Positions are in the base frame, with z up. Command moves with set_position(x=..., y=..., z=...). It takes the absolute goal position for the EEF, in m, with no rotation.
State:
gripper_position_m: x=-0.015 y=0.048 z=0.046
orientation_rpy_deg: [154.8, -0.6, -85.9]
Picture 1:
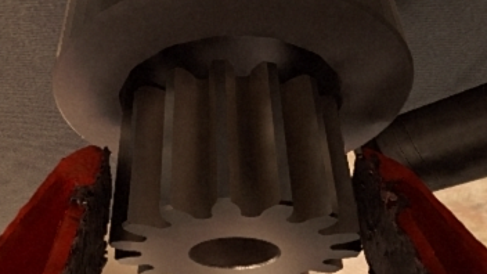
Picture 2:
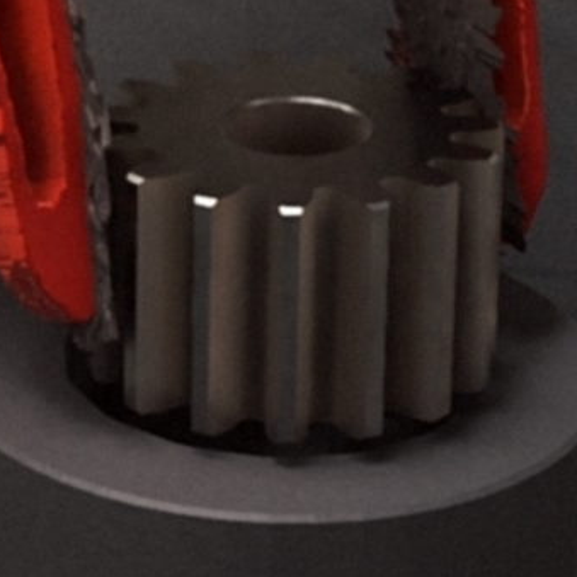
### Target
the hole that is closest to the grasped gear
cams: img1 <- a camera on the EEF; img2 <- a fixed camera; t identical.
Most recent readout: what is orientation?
[154.8, -0.6, -85.9]
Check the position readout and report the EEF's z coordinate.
0.046
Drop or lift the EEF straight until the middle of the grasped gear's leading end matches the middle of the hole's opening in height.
set_position(x=-0.015, y=0.048, z=0.044)
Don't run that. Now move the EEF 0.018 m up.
set_position(x=-0.015, y=0.048, z=0.064)
